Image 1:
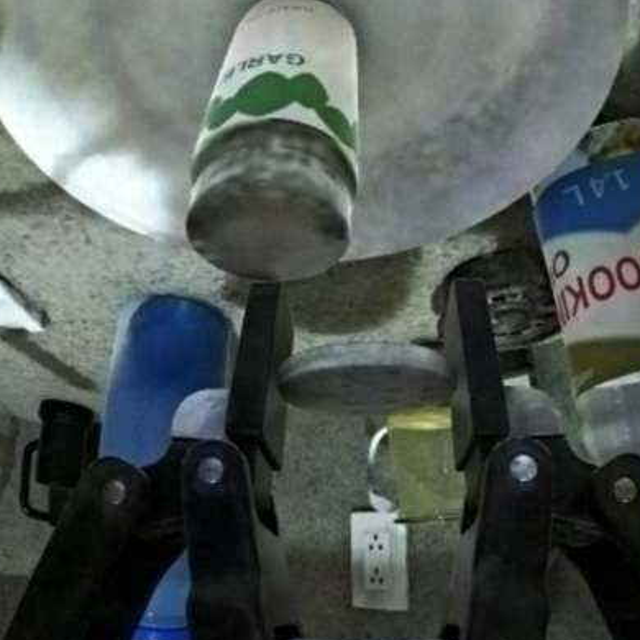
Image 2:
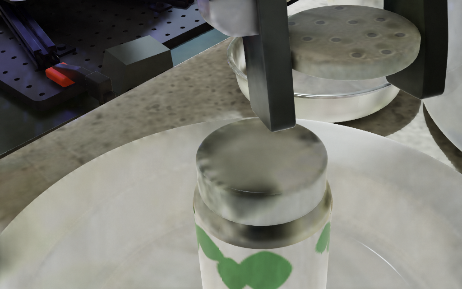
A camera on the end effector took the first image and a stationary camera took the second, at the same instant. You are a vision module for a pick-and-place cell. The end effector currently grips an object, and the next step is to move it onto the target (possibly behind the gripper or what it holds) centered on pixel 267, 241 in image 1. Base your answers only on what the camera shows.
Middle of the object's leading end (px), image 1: (367, 374)
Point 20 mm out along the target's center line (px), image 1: (260, 314)
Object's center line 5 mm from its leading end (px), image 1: (367, 396)
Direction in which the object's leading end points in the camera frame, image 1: [-0.01, -0.91, 0.41]
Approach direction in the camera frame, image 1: [-0.03, -0.91, 0.41]
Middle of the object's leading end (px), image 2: (344, 47)
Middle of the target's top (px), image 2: (261, 151)
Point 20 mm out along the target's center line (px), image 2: (259, 96)
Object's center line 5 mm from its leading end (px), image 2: (345, 30)
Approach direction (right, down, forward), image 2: [0.05, 0.81, 0.58]
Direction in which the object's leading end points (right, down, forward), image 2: [0.06, 0.81, 0.58]
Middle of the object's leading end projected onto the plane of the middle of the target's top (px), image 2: (337, 145)
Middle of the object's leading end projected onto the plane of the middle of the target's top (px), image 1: (363, 247)
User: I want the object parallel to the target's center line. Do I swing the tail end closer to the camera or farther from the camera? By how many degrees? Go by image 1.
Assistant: Farther, 0.2 degrees
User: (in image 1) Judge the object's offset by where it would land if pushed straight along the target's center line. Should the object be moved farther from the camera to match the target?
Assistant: No
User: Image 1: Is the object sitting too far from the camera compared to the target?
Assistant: Yes
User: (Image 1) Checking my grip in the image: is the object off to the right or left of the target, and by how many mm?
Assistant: Right, 23.9 mm
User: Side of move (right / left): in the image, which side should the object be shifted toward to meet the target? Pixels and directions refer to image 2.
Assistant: Left
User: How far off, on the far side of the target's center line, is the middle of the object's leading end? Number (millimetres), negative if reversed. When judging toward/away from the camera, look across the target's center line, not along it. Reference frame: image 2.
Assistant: +4.6
